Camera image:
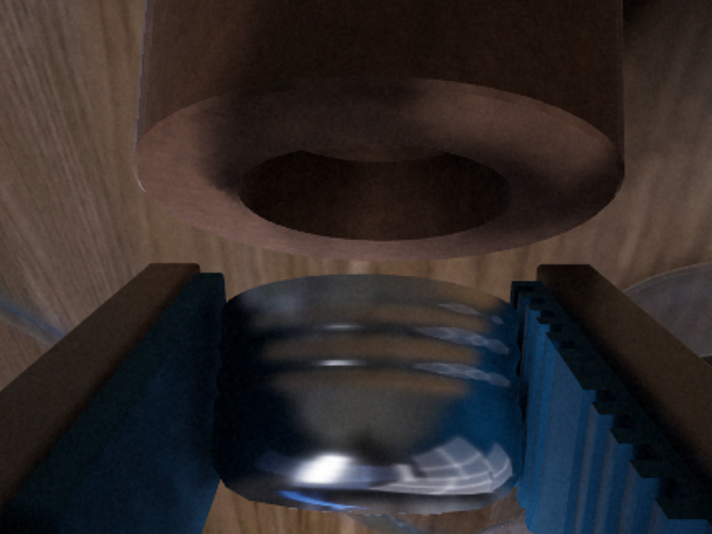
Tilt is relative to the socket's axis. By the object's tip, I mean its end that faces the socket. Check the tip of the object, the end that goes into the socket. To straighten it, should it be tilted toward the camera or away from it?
Toward the camera
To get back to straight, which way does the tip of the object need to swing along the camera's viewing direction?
Toward the camera
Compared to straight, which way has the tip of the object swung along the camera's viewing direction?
Away from the camera
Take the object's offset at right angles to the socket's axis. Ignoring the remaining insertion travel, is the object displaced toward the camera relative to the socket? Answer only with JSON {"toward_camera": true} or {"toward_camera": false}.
{"toward_camera": true}
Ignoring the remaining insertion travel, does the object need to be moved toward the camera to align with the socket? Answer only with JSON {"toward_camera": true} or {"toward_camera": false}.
{"toward_camera": false}
